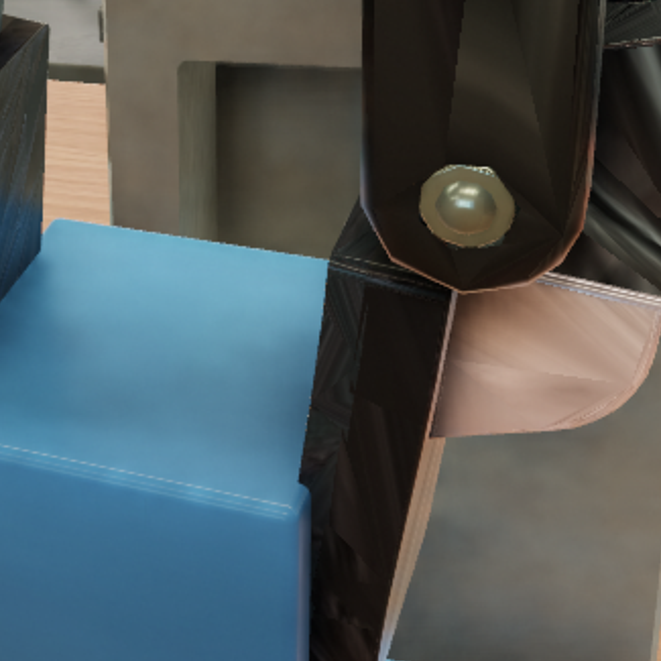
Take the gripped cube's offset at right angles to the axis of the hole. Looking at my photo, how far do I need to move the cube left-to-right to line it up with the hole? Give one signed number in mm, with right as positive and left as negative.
+4 mm
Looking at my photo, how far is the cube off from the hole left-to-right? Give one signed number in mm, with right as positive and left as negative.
-4 mm
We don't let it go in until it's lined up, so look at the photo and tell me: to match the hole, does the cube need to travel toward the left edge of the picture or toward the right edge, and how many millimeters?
Toward the right edge, 4 mm
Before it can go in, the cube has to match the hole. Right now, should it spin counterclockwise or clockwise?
counterclockwise
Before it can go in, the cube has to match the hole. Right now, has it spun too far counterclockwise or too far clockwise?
clockwise
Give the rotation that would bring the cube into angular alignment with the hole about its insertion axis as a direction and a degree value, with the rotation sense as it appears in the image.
anticlockwise 2 deg
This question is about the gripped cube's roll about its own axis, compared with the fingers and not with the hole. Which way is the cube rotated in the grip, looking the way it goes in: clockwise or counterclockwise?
counterclockwise
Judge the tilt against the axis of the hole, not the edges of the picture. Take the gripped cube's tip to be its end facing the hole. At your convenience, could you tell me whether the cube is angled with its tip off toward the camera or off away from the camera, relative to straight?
Toward
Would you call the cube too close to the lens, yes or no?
No
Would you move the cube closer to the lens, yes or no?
Yes
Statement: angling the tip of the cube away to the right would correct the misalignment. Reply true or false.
false
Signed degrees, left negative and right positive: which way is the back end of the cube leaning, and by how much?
-3°
